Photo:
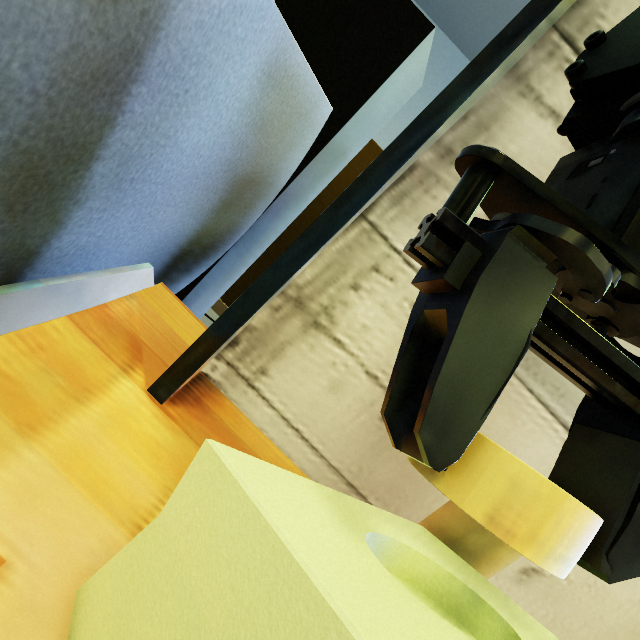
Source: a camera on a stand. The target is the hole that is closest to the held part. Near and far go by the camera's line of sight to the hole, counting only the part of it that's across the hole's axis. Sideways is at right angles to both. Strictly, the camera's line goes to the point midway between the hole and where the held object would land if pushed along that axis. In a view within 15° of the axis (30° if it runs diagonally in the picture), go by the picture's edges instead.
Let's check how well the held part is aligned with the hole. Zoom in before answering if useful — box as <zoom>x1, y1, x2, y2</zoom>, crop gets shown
<zoom>300, 320, 620, 640</zoom>
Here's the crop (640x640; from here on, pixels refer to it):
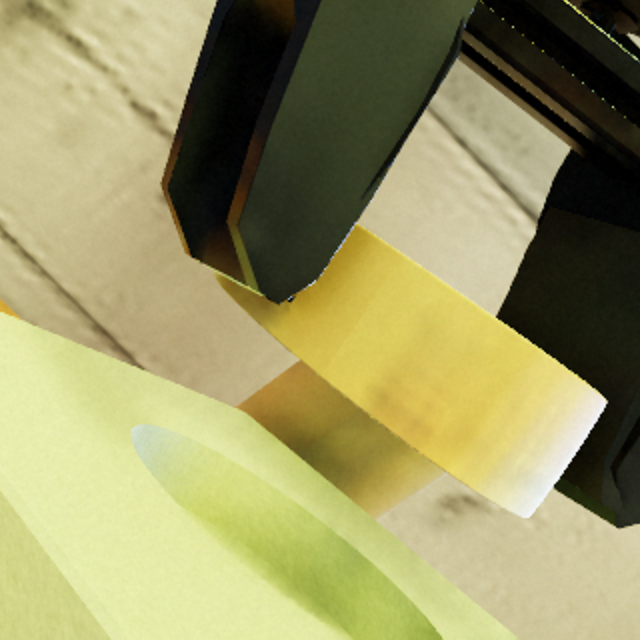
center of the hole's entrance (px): [282, 534]
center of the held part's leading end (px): [359, 383]
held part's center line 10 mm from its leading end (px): [407, 312]
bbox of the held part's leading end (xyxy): [213, 273, 529, 519]
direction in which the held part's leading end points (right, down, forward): [-0.58, 0.82, -0.03]
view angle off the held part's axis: 85 deg
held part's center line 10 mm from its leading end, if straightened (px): [399, 307]
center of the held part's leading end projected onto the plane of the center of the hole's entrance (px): [274, 541]
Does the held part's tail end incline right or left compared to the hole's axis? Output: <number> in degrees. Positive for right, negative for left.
6
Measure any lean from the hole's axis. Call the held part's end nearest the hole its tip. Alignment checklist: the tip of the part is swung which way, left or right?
left
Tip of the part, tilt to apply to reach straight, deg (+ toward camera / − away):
2°
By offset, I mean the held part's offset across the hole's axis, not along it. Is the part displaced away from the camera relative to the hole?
No
